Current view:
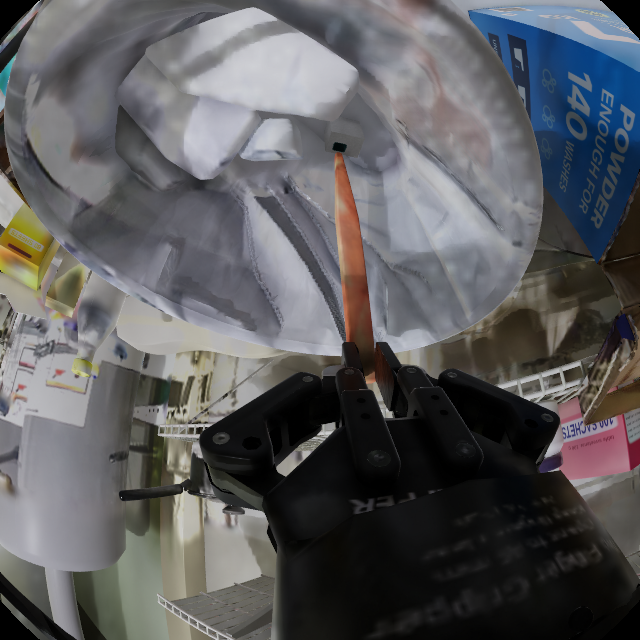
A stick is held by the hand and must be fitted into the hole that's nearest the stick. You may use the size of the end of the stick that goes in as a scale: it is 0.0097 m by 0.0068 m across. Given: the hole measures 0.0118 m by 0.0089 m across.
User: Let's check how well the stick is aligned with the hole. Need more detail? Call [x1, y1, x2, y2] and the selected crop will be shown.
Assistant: [280, 110, 380, 210]
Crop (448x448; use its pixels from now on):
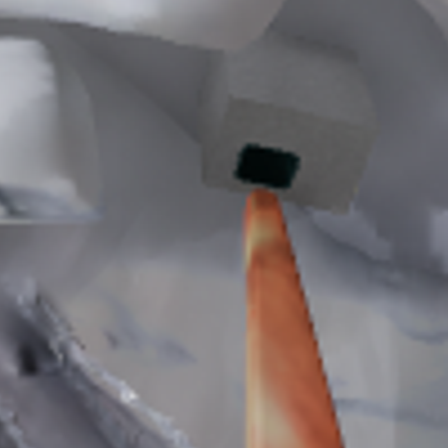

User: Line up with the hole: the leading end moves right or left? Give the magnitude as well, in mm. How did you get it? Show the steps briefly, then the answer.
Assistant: Leading end at [260, 198], hole at [266, 167]
Gap along the axis ≈ 15.0 mm
Pushed straight in, it lands at [256, 167]
Its miss has a component of 10.8 px left
Scale that way ≈ 4.57 px/mm
Offset = 10.8 / 4.57 = 2.4 mm
Answer: right, 2.4 mm

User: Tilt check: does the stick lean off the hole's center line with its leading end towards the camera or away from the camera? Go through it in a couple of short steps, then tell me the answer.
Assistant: If it were straight, the stick would be seen about 29° from end-on
It's seen about 36° from end-on
Its tail end leans 36 - 29 = 7° away from the camera, so its leading end points towards the camera
Answer: towards

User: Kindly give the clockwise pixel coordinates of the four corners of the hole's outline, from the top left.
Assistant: [246, 144], [298, 156], [287, 189], [235, 178]

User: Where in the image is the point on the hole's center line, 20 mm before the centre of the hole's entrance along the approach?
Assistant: [273, 209]

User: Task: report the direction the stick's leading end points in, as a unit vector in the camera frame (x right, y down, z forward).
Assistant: [-0.04, -0.93, 0.37]

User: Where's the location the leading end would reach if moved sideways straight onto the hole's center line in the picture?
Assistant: [271, 198]

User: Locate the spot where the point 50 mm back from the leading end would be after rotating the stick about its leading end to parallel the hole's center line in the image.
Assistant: [277, 327]
